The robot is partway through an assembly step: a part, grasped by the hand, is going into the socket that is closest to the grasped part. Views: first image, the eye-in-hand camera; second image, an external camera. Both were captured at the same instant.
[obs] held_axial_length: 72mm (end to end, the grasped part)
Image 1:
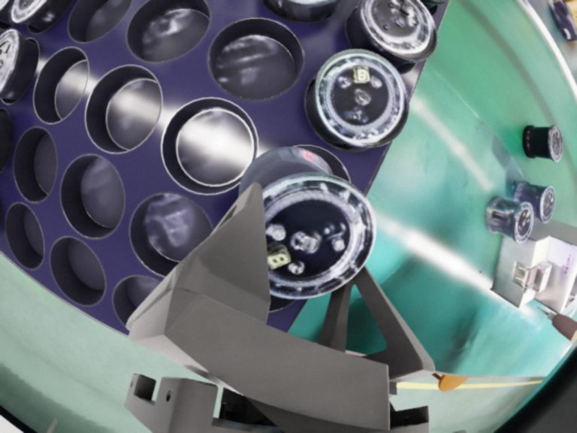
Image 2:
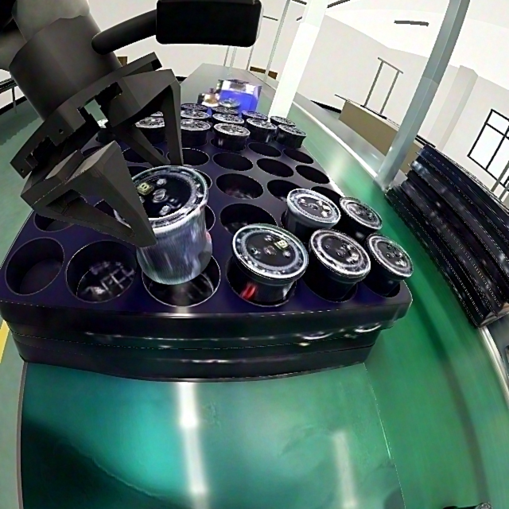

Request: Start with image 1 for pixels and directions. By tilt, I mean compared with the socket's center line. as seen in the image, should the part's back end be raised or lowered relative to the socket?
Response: it should be raised.
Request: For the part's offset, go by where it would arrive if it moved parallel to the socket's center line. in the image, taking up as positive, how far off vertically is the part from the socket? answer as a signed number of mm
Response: +2 mm
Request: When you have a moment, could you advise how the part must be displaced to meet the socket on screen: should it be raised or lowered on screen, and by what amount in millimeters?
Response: Lowered, 2 mm
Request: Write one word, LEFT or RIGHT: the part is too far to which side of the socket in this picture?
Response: LEFT
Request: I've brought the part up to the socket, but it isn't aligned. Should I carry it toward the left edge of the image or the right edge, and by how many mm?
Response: The right edge, 17 mm
